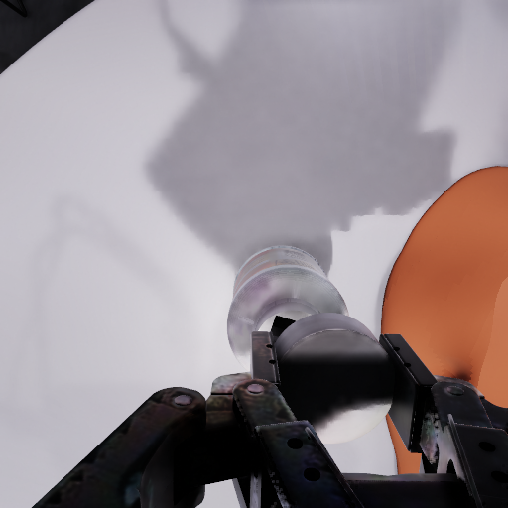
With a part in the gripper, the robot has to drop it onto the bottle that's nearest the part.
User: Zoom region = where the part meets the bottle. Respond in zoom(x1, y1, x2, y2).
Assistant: zoom(230, 270, 420, 460)
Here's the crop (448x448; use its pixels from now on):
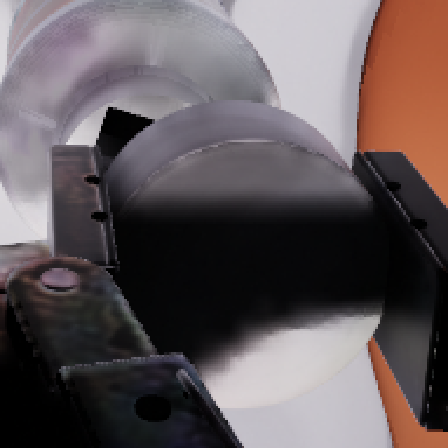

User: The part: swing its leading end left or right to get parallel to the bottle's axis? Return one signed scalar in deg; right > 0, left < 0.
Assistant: 1.7
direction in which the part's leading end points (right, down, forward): [-0.04, -0.22, 0.98]

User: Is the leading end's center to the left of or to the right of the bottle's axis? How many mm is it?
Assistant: 9.7 mm right

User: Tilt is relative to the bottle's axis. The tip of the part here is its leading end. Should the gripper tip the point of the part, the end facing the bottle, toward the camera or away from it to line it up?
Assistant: Away from it
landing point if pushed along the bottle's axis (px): (200, 159)
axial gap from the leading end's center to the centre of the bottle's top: 29.6 mm
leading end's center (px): (225, 228)
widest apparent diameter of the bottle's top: 181 px
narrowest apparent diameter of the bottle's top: 169 px
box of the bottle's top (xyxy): [57, 95, 238, 266]
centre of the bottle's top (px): (147, 181)
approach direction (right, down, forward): [0.00, -0.16, 0.99]

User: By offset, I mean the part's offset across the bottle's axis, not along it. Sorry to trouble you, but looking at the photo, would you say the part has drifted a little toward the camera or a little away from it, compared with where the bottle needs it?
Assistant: toward
